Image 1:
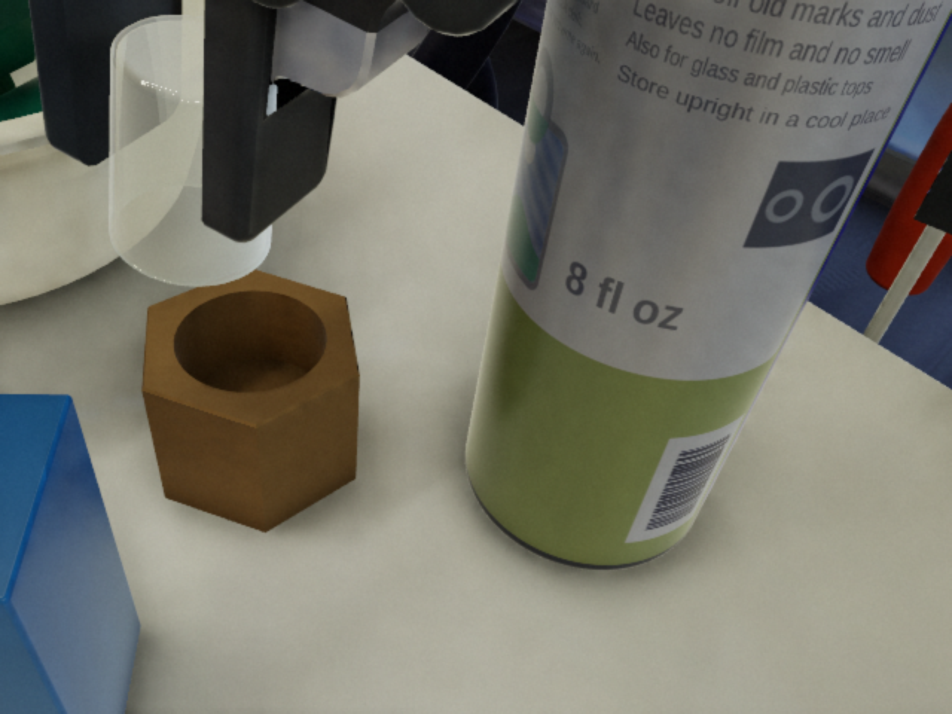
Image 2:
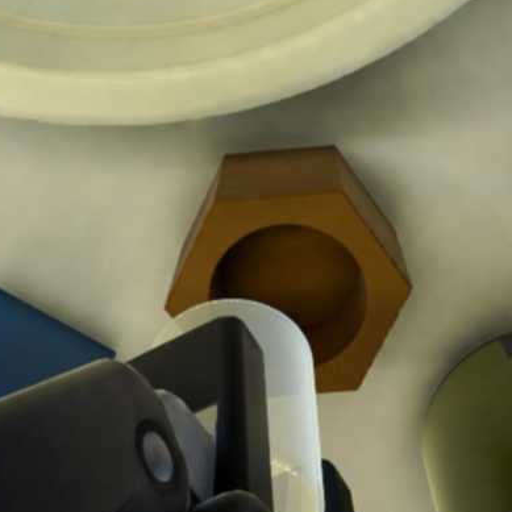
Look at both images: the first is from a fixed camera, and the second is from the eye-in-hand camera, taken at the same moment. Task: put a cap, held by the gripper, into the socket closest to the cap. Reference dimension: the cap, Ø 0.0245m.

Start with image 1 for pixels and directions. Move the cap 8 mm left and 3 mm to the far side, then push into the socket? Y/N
No. That move goes the wrong way. Swing the cap's tail end 7° left and 6° to the far side, pivoting on its leading end. Move the cap 8 mm right and 3 mm to the far side. Then push it straight in.
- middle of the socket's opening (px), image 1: [251, 338]
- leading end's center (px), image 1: [192, 232]
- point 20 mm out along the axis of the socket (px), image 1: [244, 252]
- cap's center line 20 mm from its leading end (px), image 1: [195, 127]
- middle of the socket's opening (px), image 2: [287, 299]
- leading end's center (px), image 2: [230, 369]
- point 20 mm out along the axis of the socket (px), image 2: [287, 349]
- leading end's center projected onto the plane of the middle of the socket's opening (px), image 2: [239, 298]
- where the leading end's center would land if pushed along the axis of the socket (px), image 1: [208, 354]
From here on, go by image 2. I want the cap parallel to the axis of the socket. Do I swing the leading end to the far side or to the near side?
far side
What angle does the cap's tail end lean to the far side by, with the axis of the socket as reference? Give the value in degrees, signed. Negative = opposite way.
7
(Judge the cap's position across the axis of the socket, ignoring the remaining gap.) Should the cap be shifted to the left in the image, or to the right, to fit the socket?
It should be shifted to the right.
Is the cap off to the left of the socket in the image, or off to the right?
It's off to the left.
